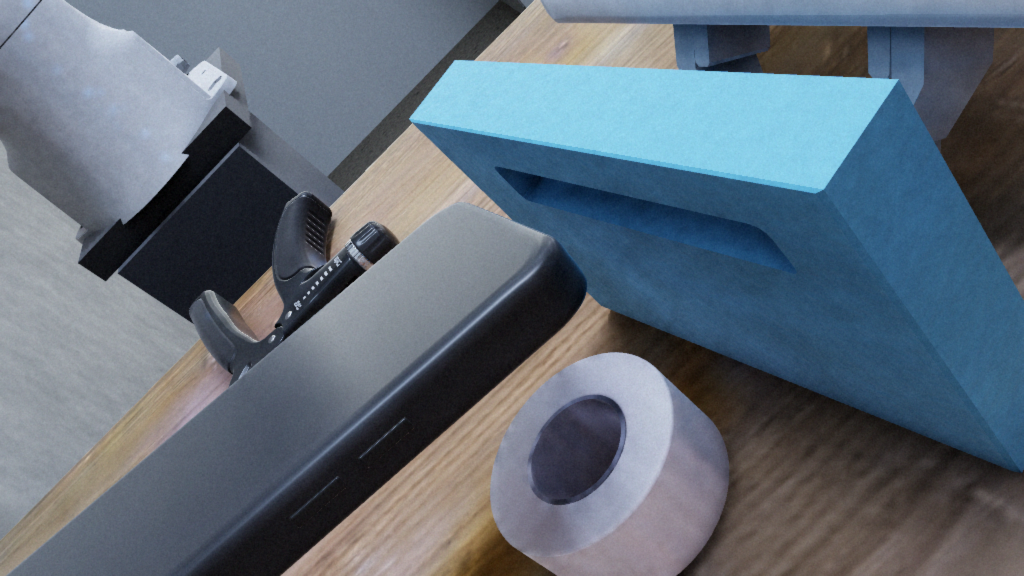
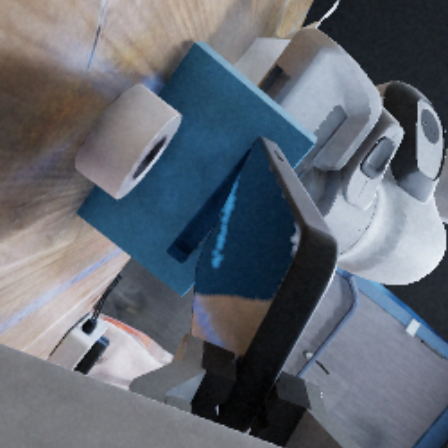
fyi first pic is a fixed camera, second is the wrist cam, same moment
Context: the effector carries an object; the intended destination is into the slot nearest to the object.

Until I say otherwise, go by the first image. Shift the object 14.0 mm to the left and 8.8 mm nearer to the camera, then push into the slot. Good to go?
Not yet. That move goes the wrong way. Tilt the object's back end 13 degrees to the right and 3 degrees nearer to the camera, pivoting on its leading end. Turn it 13 degrees clockwise, as seen from its back end. Shift the object 14.0 mm to the right and 8.8 mm nearer to the camera. Then push it straight in.
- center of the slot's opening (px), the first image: (618, 210)
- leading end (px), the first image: (518, 232)
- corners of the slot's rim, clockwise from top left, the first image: (490, 164), (762, 227), (800, 275), (525, 199)
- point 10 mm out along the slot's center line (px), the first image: (590, 250)
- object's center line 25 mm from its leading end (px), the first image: (426, 311)
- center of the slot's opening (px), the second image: (214, 209)
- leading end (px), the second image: (234, 205)
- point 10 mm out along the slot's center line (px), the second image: (210, 214)
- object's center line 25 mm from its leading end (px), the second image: (236, 218)
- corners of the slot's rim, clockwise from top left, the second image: (250, 147), (269, 162), (182, 265), (165, 251)
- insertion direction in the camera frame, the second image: [0.16, -0.35, 0.92]
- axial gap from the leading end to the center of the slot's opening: 14.0 mm
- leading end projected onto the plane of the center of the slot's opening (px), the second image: (239, 197)
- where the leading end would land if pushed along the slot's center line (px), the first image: (556, 180)
